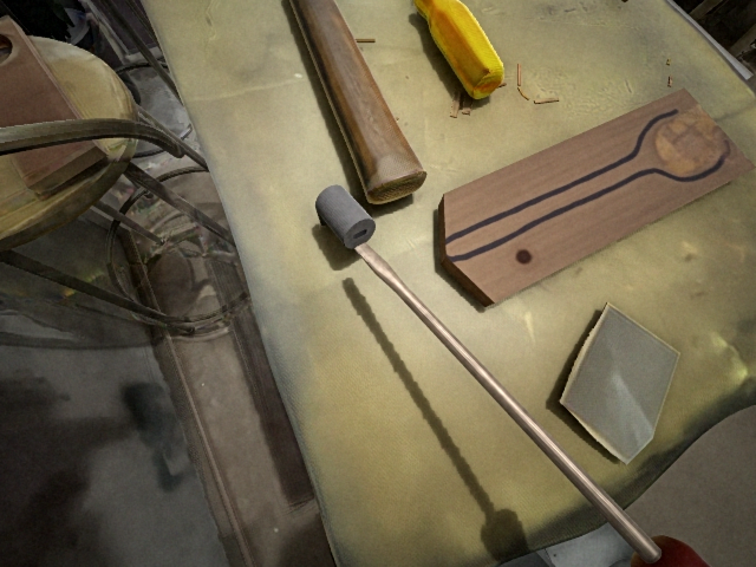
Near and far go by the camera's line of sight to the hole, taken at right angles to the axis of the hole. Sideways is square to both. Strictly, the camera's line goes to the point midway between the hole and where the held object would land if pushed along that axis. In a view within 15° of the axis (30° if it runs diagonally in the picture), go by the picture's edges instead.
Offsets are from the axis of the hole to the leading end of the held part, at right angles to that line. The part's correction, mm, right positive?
4.0 mm
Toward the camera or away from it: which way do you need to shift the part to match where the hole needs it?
Away
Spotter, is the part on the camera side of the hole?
Yes
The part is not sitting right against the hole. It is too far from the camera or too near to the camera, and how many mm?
Too near to the camera, by 6.4 mm.
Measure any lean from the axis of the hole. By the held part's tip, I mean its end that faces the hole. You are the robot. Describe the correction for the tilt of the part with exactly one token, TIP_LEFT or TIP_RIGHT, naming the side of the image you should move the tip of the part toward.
TIP_RIGHT
